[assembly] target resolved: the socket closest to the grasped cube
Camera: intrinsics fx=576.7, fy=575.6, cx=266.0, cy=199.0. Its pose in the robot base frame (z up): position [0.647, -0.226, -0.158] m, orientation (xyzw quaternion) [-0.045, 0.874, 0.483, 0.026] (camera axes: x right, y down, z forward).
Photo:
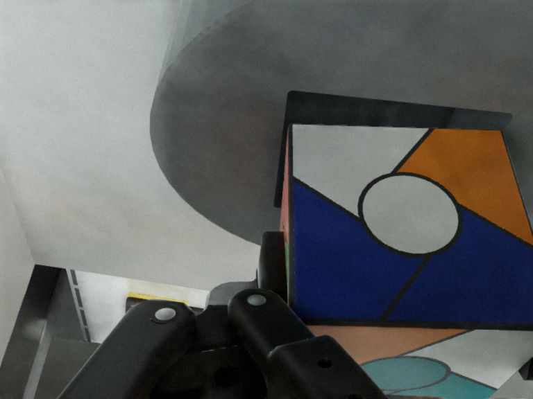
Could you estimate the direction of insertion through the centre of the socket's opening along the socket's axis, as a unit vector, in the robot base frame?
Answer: [0.00, 0.00, -1.00]
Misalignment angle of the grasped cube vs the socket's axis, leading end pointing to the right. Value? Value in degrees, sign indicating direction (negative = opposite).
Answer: -4.7
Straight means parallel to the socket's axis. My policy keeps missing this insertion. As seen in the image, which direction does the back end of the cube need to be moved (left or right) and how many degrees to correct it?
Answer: Left, 4.7 degrees
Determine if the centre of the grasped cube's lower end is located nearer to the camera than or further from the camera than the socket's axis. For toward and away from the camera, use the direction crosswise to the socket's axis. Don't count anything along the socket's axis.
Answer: Further
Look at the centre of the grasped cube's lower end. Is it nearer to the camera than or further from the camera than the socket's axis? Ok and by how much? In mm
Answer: 5.2 mm further
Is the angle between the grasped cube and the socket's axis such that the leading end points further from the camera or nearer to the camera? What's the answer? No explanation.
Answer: Further
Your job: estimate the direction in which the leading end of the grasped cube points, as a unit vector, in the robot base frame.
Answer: [0.07, 0.08, -0.99]
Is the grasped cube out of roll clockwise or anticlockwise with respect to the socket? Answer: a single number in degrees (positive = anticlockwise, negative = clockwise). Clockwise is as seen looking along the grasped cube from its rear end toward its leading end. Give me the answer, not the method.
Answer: +1.9
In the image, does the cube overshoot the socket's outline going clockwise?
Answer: No.
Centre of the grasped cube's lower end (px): (376, 190)
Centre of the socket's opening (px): (376, 167)
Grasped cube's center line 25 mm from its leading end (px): (385, 261)
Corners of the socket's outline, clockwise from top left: (287, 89), (514, 113), (443, 225), (273, 207)
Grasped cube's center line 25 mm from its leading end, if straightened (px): (377, 264)
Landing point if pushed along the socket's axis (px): (376, 177)
